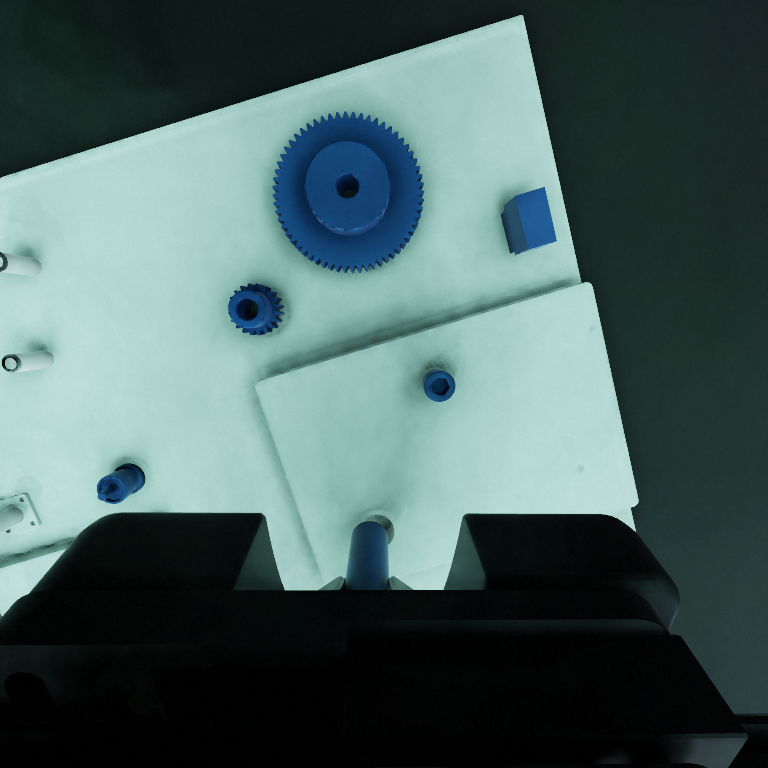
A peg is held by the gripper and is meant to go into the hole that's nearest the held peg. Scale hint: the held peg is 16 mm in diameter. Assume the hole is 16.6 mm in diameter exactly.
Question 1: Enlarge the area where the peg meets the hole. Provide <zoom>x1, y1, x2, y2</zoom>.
<zoom>290, 480, 420, 610</zoom>
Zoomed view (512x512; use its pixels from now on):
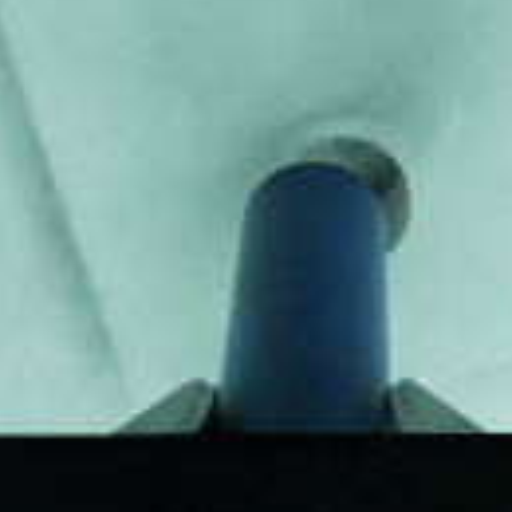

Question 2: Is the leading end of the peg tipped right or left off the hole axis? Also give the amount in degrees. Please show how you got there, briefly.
Leading end at (313, 227)
30 mm back along its center line: (305, 390)
If it were straight, that would be at (313, 391)
The difference has a component of 8.1 px left
At about 10.78 px/mm, that's 8.1 / 10.78 = 0.8 mm
Its back end leans asin(0.8 / 30) = 2° that way, so its leading end points right
Answer: 2 degrees right

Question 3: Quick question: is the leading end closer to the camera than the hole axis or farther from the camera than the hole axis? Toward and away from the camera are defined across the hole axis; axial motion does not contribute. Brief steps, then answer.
Leading end at (313, 227), hole at (338, 205)
Gap along the axis ≈ 9.0 mm
Pushed straight in, it lands at (314, 188)
Its miss has a component of 17.3 px closer to the camera
Scale that way ≈ 8.09 px/mm
Offset = 17.3 / 8.09 = 2.1 mm
Answer: Closer

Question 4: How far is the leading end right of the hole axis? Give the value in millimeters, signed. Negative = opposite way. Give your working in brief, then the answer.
Leading end at (313, 227), hole at (338, 205)
Gap along the axis ≈ 9.0 mm
Pushed straight in, it lands at (314, 188)
Its miss has a component of 23.9 px left
Scale that way ≈ 8.65 px/mm
Offset = 23.9 / 8.65 = 2.8 mm
Answer: -2.8
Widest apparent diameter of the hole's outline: 145 px
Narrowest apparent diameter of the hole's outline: 134 px
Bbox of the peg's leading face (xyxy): [241, 160, 385, 294]
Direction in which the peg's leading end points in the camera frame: [-0.01, -0.15, 0.99]
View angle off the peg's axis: 28 degrees
